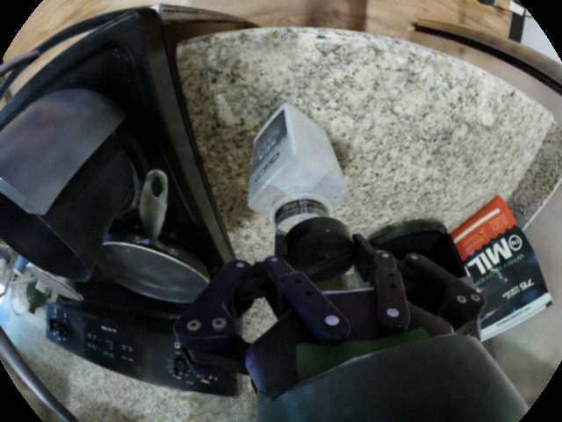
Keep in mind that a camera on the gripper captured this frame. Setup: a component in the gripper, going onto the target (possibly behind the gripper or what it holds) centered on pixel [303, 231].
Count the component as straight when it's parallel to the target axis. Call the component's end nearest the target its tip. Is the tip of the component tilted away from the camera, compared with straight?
Yes
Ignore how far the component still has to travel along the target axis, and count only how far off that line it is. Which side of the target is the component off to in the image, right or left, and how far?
Right, 9.9 mm
